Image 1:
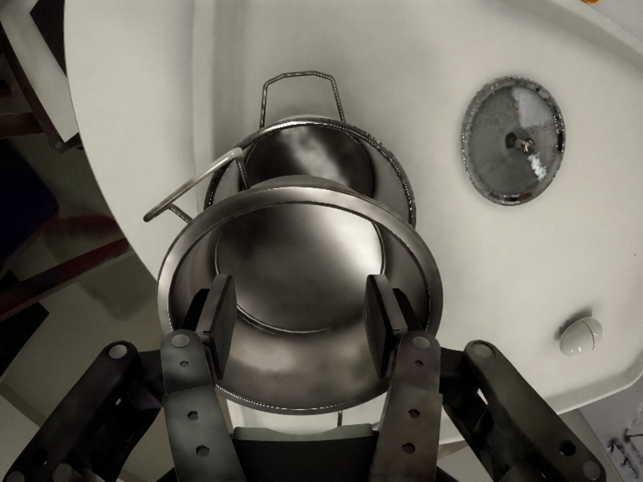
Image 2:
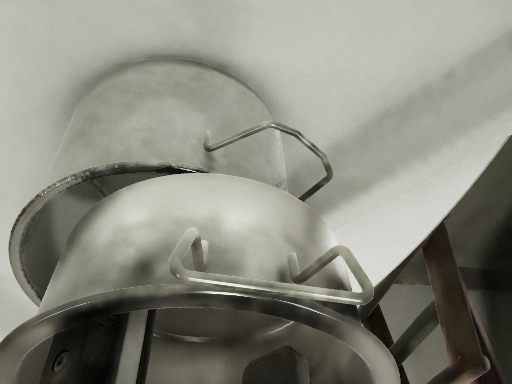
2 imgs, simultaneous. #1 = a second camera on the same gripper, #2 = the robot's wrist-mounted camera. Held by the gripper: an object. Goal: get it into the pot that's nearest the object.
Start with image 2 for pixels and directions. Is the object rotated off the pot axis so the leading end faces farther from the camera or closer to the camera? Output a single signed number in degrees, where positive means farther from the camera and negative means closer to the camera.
-1
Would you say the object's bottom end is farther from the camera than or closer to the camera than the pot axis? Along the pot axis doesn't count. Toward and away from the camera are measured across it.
Closer
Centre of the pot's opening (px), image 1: (310, 229)
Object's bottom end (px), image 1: (299, 265)
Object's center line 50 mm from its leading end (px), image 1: (299, 341)
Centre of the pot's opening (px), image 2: (162, 277)
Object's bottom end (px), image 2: (206, 268)
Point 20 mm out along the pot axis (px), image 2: (155, 330)
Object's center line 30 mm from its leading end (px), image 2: (201, 354)
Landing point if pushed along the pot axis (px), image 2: (207, 261)
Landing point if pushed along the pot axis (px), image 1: (299, 262)
